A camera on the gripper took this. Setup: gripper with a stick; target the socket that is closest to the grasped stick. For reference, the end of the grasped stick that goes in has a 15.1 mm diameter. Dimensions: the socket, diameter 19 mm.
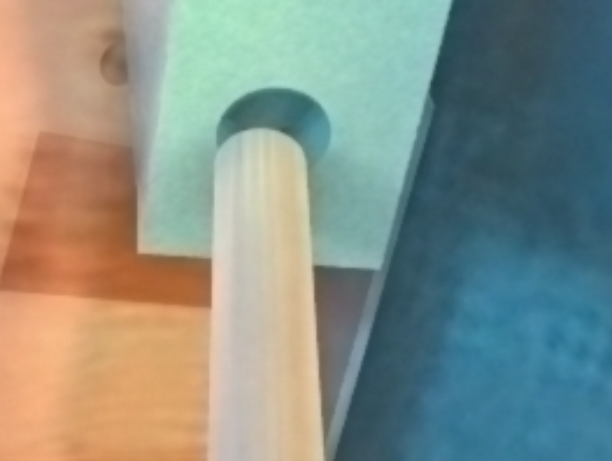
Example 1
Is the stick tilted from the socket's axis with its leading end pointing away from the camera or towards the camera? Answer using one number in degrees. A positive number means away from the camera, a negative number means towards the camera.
-4
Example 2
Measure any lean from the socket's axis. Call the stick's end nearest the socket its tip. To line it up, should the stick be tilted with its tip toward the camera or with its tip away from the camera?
Tilt it 4° with its tip away from the camera.
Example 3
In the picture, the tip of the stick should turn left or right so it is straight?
left
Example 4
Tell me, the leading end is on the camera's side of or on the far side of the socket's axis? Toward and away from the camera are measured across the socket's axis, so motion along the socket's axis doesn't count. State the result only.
far side
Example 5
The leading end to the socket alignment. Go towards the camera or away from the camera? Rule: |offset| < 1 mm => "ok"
towards
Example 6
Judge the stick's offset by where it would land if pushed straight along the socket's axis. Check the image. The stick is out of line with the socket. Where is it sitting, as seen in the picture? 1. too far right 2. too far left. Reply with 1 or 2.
2
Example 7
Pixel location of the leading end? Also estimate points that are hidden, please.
(260,162)
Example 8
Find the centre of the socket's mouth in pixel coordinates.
(273,135)
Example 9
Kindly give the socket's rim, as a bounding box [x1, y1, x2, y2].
[216, 87, 330, 181]
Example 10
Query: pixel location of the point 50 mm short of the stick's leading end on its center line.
(260,397)
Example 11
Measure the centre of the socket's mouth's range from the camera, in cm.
22.0 cm
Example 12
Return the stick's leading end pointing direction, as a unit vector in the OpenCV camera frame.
[-0.06, -0.62, 0.78]
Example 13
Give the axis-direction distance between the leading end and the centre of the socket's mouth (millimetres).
1.8 mm
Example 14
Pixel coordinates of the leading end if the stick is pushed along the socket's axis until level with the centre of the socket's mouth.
(259,156)
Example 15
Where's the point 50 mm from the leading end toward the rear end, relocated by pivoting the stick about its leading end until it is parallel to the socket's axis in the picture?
(287,377)
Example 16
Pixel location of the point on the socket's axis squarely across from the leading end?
(274,142)
